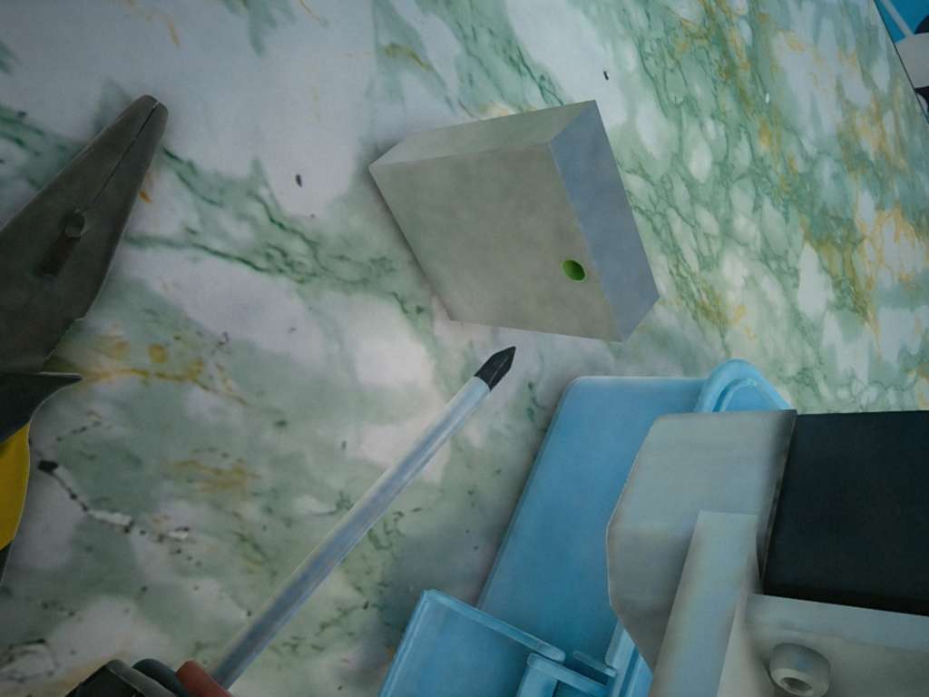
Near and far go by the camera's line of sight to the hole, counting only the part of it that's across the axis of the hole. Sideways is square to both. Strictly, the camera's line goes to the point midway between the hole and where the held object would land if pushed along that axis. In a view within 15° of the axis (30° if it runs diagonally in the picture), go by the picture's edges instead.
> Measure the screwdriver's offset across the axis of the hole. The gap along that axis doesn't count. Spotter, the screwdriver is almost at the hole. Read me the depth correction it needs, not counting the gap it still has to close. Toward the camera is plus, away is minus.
+11.3 mm
